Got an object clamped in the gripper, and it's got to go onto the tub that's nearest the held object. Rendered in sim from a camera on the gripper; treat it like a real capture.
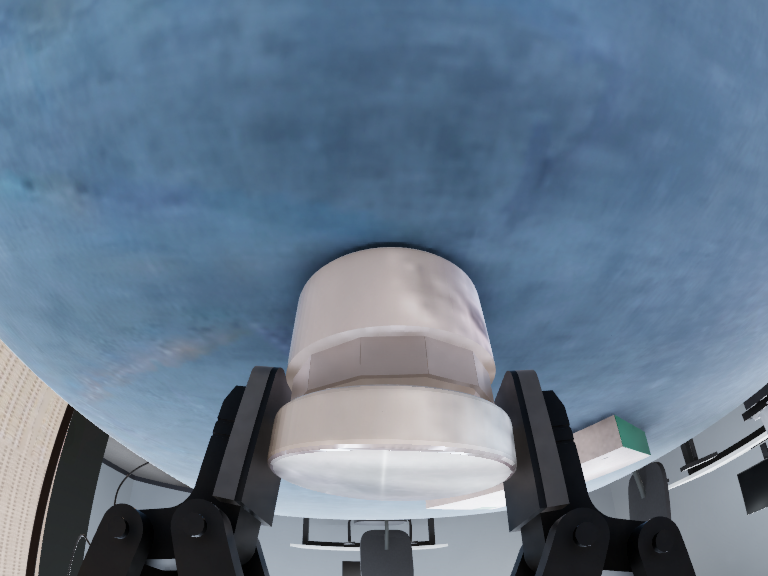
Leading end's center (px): (392, 435)
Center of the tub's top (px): (392, 421)
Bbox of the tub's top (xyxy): [289, 373, 493, 450]
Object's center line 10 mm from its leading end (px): (391, 473)
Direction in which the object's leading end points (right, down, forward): [0.03, -0.74, 0.68]
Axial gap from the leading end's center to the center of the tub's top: 4.1 mm
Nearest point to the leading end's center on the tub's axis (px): (393, 436)
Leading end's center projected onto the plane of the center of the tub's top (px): (392, 420)

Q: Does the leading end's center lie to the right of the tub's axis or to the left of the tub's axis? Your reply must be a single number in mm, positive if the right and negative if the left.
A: -0.1

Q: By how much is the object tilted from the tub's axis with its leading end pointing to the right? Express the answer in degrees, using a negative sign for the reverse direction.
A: 3

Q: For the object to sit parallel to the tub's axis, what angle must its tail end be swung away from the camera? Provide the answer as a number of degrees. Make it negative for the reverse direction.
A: 0
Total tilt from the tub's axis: 3 deg
